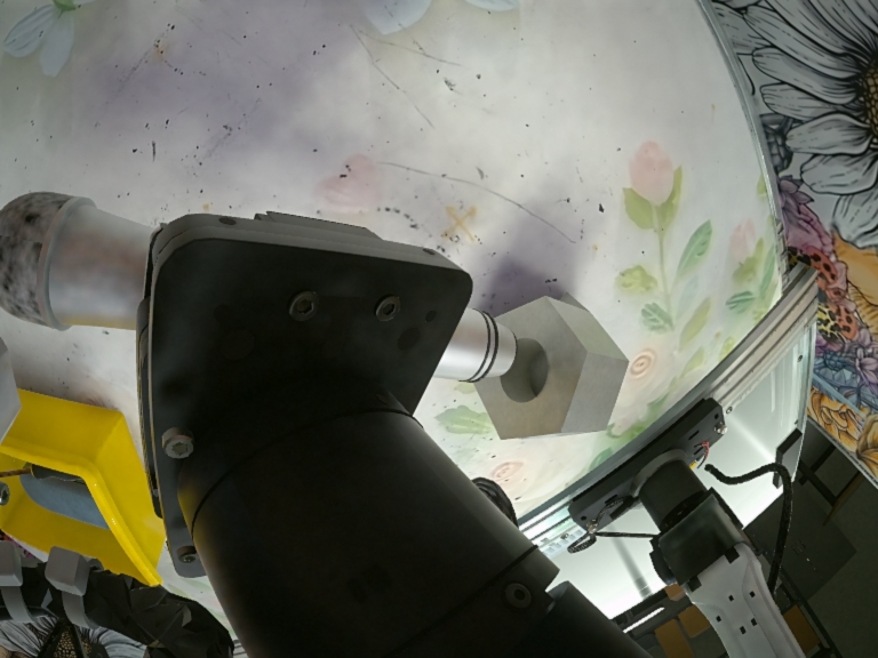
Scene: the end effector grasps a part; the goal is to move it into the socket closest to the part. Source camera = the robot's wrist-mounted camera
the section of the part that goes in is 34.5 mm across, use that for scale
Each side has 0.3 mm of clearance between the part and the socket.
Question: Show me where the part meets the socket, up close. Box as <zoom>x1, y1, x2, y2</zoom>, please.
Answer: <zoom>410, 260, 590, 440</zoom>
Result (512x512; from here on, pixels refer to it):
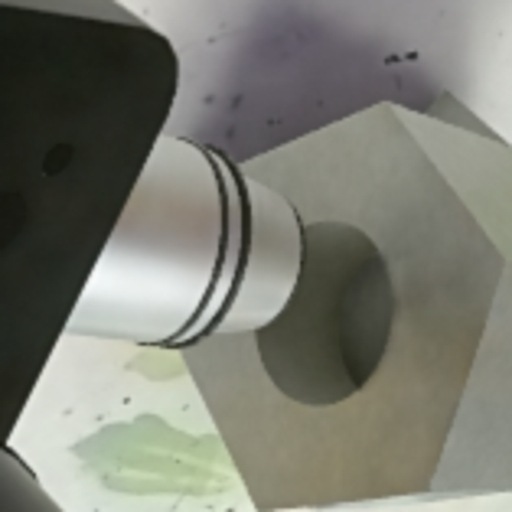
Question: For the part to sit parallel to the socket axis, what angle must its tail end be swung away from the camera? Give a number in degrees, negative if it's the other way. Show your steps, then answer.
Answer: If it were straight, the part would be seen about 46° from end-on
It's seen about 52° from end-on
Its tail end leans 52 - 46 = 6° away from the camera, so its leading end points toward the camera
=> -6
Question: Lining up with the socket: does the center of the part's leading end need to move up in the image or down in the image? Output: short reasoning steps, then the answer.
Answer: Leading end at (260, 260), socket at (320, 312)
Gap along the axis ≈ 20.5 mm
Pushed straight in, it lands at (338, 274)
Its miss has a component of 40.7 px up in the image
Scale that way ≈ 5.34 px/mm
Offset = 40.7 / 5.34 = 7.6 mm
=> Down
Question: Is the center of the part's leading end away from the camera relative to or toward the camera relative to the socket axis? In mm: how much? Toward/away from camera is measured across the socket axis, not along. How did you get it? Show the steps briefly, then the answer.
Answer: Leading end at (260, 260), socket at (320, 312)
Gap along the axis ≈ 20.5 mm
Pushed straight in, it lands at (338, 274)
Its miss has a component of 11.1 px toward the camera
Scale that way ≈ 3.93 px/mm
Offset = 11.1 / 3.93 = 2.8 mm
=> 2.8 mm toward
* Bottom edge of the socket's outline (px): (304, 404)
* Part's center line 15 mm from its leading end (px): (191, 247)
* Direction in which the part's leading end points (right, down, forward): [0.86, 0.18, 0.48]
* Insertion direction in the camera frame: [0.81, 0.16, 0.56]
